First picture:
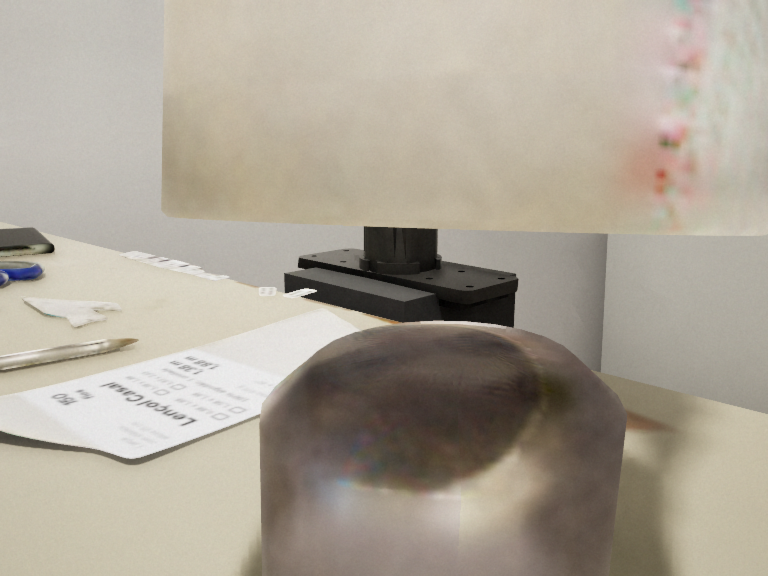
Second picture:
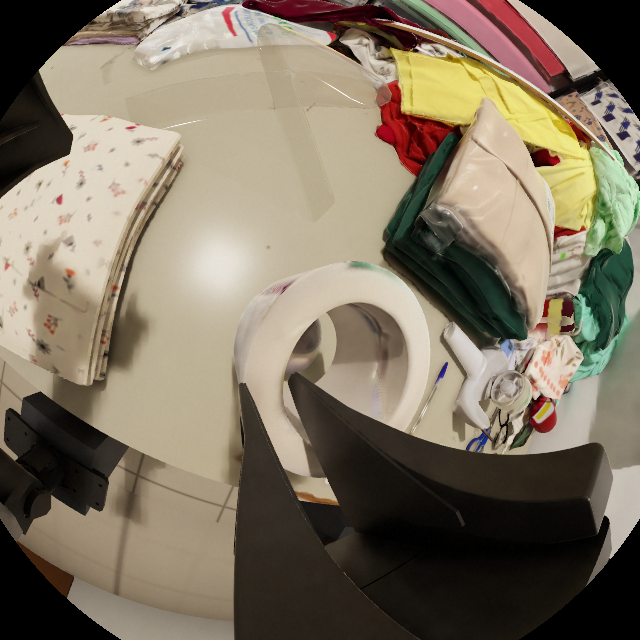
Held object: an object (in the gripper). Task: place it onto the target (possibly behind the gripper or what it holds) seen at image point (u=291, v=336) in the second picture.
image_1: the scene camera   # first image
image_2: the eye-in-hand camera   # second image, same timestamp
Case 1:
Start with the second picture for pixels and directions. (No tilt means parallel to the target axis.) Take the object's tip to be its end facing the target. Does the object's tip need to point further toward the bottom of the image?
Yes
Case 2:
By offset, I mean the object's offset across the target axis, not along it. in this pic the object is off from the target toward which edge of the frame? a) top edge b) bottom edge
b
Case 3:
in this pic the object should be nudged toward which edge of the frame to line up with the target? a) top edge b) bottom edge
a
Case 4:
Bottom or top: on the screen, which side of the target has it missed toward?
bottom
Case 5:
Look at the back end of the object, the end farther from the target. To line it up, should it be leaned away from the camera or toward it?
Toward it
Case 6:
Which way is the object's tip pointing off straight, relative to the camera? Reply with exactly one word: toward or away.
toward
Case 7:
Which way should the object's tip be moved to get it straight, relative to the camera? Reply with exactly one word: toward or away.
away
